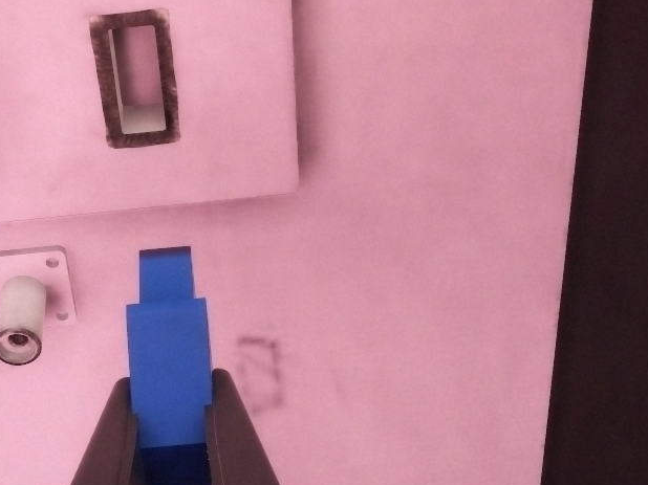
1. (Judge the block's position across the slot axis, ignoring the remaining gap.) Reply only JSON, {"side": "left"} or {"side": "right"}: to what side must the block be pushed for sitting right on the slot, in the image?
{"side": "left"}

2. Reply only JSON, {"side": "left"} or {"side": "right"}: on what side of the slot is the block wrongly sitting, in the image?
{"side": "right"}

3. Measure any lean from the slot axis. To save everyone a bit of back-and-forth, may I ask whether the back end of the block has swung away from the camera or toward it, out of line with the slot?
Away

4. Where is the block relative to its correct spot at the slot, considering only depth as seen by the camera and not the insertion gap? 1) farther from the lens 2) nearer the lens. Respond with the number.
1
